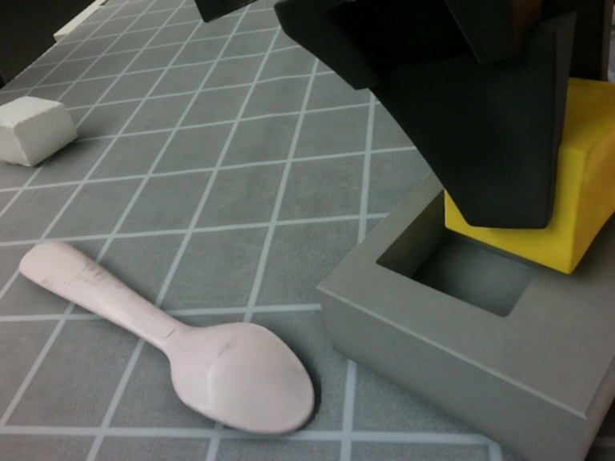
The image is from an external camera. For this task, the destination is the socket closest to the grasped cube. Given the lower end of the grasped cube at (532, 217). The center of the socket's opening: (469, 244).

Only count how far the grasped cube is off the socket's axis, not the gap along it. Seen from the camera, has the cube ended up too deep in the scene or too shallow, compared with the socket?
Too deep
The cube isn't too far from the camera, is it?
Yes, it is.
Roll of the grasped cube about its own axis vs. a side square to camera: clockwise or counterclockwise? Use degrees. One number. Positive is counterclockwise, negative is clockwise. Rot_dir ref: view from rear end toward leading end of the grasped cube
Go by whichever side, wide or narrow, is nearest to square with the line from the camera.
-22
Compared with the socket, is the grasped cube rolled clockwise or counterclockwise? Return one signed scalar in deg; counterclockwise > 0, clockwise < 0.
-3
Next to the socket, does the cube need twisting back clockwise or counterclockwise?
counterclockwise
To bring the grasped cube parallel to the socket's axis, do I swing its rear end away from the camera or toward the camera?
toward
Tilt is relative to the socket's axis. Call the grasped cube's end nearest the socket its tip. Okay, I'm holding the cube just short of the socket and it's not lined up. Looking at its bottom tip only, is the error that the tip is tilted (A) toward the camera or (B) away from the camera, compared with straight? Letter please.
A
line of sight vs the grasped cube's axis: 53°
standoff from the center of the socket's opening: 4.3 mm
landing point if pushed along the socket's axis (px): (531, 229)
